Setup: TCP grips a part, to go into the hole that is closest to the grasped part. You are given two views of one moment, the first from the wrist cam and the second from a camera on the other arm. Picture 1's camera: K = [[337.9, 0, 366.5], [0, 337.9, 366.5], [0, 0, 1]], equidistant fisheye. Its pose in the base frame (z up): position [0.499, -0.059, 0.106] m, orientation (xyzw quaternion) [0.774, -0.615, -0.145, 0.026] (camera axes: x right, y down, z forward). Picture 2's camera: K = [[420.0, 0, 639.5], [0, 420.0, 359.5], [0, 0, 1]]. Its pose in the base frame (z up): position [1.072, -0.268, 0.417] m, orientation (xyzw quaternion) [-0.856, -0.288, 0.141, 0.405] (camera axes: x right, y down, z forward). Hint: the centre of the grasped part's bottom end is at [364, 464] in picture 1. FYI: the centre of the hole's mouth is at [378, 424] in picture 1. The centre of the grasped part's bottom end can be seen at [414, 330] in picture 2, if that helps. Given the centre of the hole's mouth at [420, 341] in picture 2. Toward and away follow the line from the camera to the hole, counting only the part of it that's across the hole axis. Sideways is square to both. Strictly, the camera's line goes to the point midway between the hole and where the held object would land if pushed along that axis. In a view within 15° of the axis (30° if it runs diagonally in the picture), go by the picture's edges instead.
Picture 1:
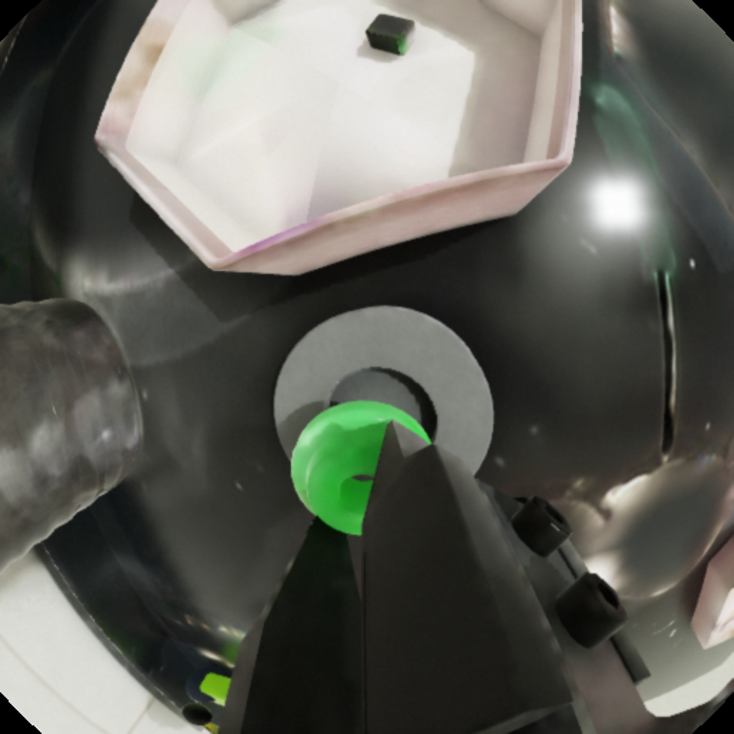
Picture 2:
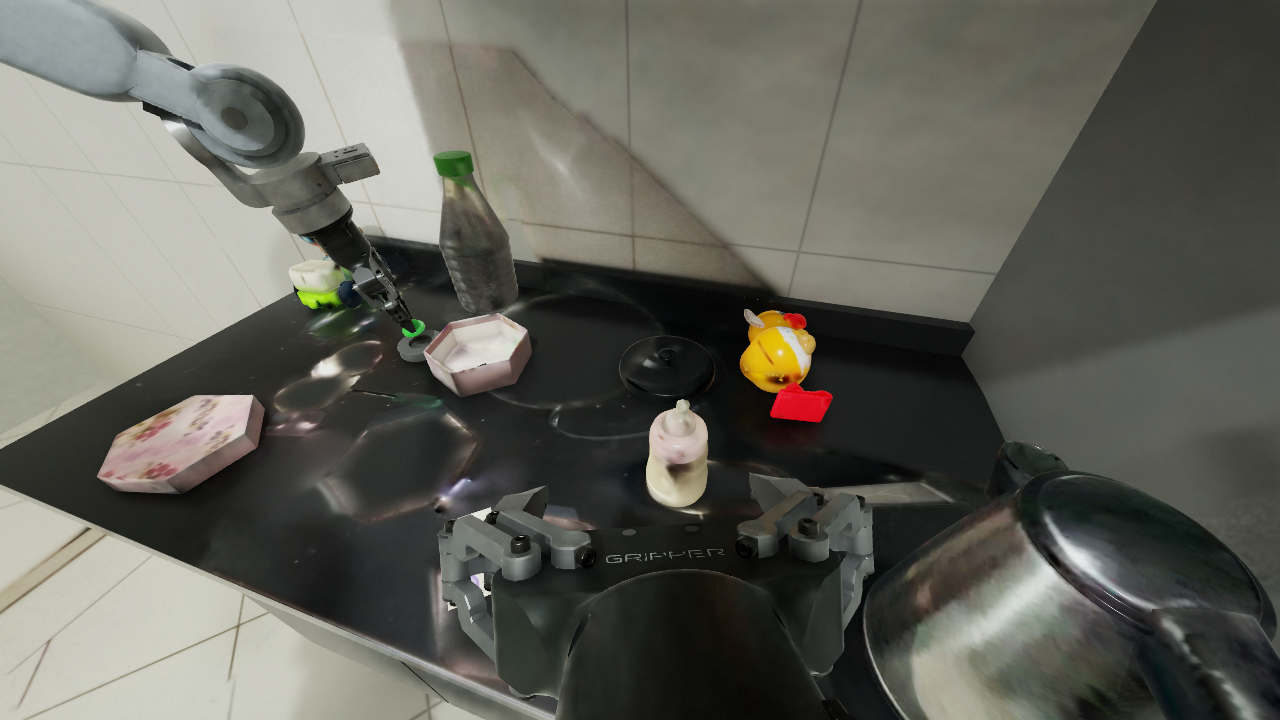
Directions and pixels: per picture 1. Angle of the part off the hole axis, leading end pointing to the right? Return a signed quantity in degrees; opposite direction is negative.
-10
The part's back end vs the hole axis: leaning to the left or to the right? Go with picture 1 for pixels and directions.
right
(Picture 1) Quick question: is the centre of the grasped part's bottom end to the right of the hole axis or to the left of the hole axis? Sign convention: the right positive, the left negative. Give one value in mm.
0.6
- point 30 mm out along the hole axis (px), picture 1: [355, 476]
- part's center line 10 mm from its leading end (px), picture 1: [362, 488]
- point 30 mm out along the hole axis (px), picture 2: [413, 326]
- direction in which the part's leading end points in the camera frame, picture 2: [0.11, 0.67, 0.73]
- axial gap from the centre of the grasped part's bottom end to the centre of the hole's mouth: 22.7 mm
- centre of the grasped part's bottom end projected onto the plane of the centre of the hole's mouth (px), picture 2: [419, 341]
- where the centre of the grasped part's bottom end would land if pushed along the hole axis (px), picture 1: [379, 427]
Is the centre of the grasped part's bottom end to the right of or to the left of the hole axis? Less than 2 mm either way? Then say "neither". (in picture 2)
neither
